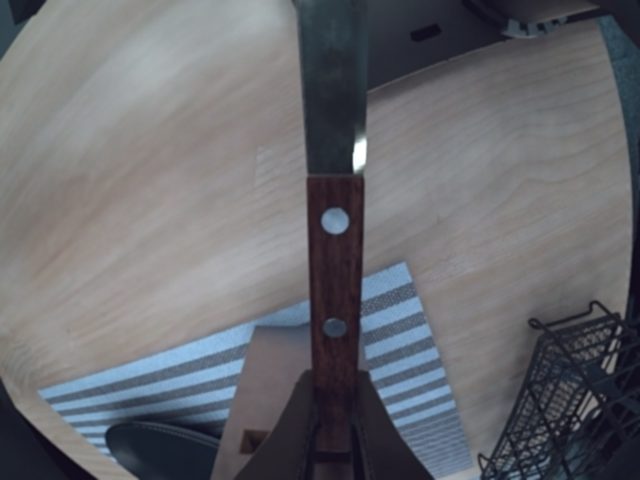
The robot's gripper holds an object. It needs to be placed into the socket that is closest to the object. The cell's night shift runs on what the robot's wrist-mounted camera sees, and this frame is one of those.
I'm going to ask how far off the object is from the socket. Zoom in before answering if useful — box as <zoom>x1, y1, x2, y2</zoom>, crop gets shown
<zoom>270, 330, 410, 470</zoom>
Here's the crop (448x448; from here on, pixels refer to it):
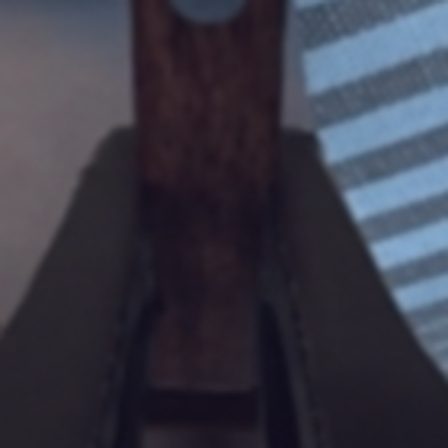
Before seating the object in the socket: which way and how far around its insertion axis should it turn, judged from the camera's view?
counterclockwise 3°
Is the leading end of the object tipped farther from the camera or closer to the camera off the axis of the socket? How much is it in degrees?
0°
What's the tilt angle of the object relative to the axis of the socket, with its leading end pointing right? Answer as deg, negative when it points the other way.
-1
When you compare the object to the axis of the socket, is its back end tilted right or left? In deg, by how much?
right, 1°
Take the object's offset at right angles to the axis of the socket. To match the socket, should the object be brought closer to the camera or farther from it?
Farther
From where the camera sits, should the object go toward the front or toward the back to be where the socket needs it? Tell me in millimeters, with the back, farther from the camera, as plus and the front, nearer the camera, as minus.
+3 mm
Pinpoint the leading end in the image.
x=204, y=358
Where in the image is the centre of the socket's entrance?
x=206, y=368
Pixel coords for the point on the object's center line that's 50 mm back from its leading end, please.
x=209, y=70
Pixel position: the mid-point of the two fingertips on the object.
x=207, y=164
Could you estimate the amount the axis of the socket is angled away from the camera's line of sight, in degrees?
30°
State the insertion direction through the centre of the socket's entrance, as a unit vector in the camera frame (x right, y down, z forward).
[0.04, 0.92, 0.40]
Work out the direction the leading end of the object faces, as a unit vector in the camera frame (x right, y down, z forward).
[0.02, 0.92, 0.40]
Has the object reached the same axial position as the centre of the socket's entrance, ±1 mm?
no
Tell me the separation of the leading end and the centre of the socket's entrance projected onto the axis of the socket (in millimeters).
7 mm
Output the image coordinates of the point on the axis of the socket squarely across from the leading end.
x=206, y=339
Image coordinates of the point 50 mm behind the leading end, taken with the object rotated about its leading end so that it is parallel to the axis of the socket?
x=198, y=69
